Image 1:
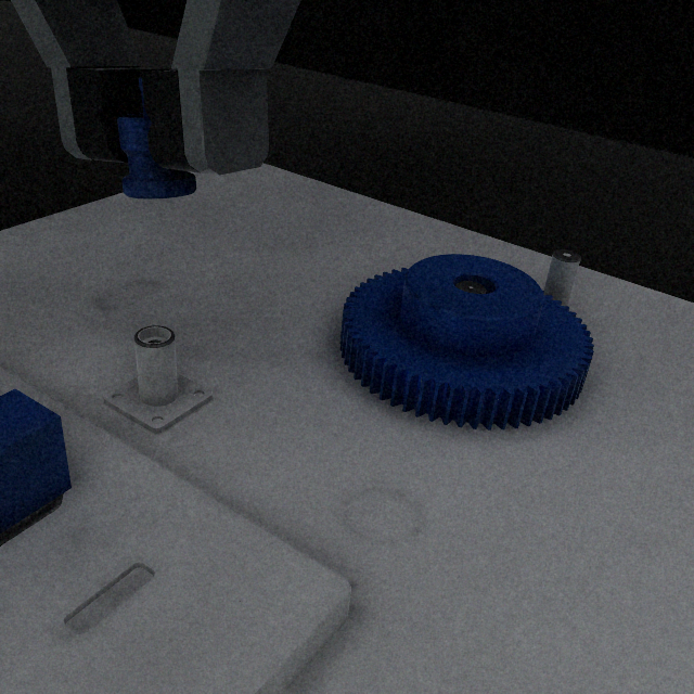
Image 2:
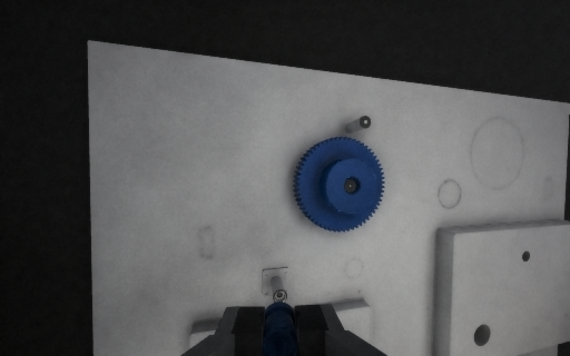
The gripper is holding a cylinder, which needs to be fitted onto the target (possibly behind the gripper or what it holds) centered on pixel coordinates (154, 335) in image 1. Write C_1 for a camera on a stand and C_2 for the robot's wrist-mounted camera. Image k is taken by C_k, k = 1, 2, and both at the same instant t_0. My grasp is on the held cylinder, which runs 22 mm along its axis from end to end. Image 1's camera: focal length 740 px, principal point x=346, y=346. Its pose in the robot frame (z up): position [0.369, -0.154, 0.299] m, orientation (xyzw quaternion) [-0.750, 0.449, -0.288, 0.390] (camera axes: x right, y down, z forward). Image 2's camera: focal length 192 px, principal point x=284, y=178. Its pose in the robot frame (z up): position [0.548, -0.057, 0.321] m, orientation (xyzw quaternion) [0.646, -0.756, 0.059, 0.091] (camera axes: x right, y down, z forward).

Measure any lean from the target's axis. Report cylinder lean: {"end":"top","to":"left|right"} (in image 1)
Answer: {"end":"top","to":"left"}
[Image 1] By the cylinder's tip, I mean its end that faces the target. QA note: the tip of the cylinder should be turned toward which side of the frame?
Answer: Left
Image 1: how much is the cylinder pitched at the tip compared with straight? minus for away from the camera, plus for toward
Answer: +11°
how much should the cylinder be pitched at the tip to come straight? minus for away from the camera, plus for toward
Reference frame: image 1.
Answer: -11°
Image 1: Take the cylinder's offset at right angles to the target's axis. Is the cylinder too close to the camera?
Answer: No.
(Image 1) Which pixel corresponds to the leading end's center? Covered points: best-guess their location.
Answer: x=160, y=193
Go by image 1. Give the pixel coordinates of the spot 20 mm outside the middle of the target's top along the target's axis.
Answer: x=148, y=247
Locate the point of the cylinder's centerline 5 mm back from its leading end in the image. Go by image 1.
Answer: x=157, y=167
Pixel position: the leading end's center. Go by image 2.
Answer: x=279, y=318
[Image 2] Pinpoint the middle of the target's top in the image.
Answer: x=280, y=297
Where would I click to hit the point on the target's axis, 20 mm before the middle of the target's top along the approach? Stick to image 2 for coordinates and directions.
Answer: x=288, y=324
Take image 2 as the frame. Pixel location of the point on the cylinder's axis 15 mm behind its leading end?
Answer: x=279, y=347
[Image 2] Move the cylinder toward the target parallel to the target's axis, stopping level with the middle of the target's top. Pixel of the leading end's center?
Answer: x=270, y=282
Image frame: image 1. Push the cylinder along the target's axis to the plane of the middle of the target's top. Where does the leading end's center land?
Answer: x=167, y=310
